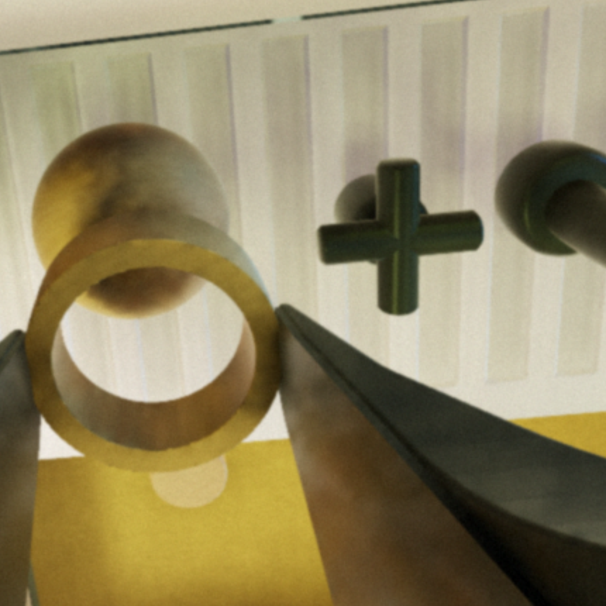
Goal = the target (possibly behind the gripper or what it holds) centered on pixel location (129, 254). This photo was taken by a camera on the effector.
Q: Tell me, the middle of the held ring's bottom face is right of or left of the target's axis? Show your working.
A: Leading end at [151, 321], target at [129, 254]
Gap along the axis ≈ 9.8 mm
Pushed straight on, it lands at [151, 300]
Its miss has a component of 22.1 px right
Scale that way ≈ 5.39 px/mm
Offset = 22.1 / 5.39 = 4.1 mm
Answer: Right

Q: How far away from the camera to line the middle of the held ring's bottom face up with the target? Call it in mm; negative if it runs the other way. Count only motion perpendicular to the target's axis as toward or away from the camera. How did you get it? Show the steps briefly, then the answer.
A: Leading end at [151, 321], target at [129, 254]
Gap along the axis ≈ 9.8 mm
Pushed straight on, it lands at [151, 300]
Its miss has a component of 46.0 px away from the camera
Scale that way ≈ 5.03 px/mm
Offset = 46.0 / 5.03 = 9.1 mm
Answer: -9.1
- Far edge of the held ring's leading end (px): [151, 423]
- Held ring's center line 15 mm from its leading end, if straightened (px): [153, 361]
